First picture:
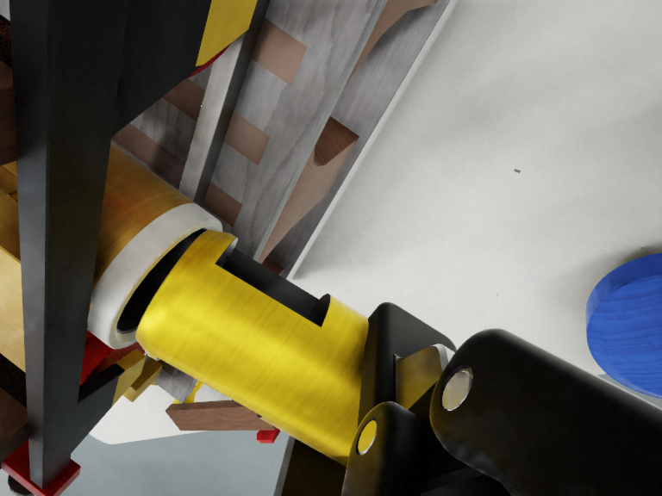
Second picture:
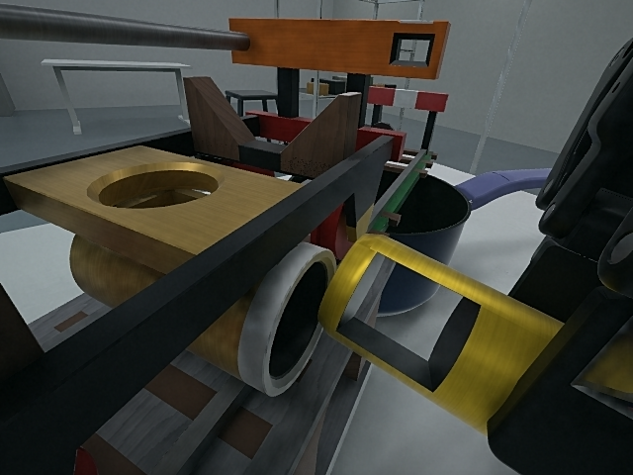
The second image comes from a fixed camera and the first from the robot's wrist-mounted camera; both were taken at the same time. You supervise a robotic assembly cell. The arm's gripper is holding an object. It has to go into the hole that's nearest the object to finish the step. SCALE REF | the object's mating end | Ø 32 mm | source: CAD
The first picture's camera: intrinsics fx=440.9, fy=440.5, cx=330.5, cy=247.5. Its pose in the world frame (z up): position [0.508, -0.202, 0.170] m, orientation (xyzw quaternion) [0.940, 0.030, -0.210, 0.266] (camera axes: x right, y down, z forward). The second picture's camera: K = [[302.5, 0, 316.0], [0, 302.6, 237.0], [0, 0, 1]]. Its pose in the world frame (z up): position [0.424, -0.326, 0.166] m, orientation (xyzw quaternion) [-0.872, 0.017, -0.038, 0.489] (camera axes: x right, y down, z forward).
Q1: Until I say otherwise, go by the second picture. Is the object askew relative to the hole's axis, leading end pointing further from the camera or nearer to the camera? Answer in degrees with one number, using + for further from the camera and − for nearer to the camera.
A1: -4
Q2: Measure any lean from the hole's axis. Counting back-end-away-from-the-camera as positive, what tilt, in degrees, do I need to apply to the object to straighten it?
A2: -4 degrees
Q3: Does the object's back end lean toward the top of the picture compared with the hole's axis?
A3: no
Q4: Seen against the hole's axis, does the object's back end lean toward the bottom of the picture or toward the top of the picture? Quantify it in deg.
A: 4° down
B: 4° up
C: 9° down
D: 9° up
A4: C
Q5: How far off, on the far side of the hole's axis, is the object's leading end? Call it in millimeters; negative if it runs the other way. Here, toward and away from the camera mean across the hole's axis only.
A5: 3.4
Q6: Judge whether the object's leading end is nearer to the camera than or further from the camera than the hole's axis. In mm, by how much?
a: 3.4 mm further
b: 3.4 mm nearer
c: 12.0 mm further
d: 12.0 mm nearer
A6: a
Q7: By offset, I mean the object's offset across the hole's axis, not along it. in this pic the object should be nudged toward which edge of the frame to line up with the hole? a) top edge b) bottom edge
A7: b
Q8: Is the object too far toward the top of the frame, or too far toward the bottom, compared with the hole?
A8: Too far toward the top
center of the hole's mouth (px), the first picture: (170, 283)
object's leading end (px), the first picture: (174, 282)
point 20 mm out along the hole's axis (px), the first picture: (232, 328)
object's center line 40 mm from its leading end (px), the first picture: (324, 370)
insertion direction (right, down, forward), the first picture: [-0.82, -0.58, 0.05]
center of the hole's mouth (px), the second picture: (305, 319)
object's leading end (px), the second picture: (343, 277)
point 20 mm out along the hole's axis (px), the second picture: (375, 349)
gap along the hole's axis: 5.1 mm
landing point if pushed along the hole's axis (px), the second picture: (328, 271)
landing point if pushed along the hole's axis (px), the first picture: (156, 269)
